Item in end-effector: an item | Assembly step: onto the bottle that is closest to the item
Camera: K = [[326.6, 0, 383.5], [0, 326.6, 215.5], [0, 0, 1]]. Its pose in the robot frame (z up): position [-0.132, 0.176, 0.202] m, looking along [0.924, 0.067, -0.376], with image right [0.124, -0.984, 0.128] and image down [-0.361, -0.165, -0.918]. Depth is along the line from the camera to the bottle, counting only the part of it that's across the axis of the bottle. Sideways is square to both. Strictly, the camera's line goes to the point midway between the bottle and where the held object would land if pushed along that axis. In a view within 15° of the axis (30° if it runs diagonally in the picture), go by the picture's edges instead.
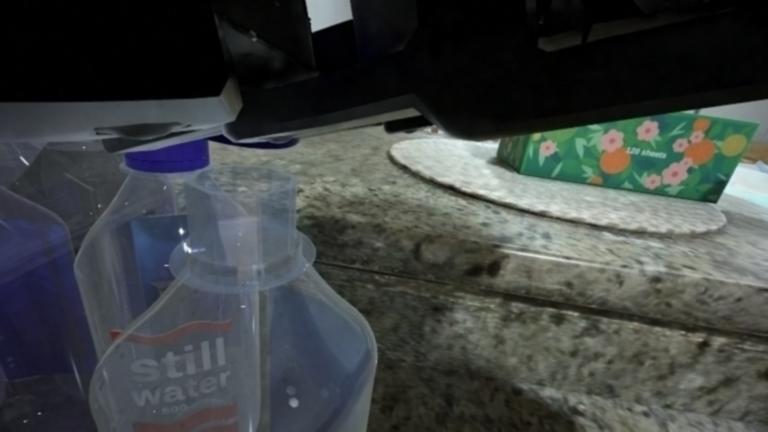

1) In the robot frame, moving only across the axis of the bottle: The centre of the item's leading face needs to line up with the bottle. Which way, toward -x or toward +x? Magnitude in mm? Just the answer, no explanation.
-x, 3.2 mm
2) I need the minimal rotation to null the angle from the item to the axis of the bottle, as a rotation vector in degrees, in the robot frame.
[-10, 1, 0]
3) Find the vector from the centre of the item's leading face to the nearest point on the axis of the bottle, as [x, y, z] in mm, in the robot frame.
[-3.2, -4.3, 0.0]
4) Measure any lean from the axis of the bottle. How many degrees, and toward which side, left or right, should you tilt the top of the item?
8 degrees, left
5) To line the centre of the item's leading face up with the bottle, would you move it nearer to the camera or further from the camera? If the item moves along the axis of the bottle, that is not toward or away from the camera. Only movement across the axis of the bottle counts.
nearer
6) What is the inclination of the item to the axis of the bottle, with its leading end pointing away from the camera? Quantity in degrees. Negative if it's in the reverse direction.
6
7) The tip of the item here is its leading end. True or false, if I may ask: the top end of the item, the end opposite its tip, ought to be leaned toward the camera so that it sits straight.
False
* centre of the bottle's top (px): (245,178)
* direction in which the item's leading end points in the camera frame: [-0.30, 0.87, 0.40]
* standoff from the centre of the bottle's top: 10.8 mm
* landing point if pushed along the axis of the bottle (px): (235,171)
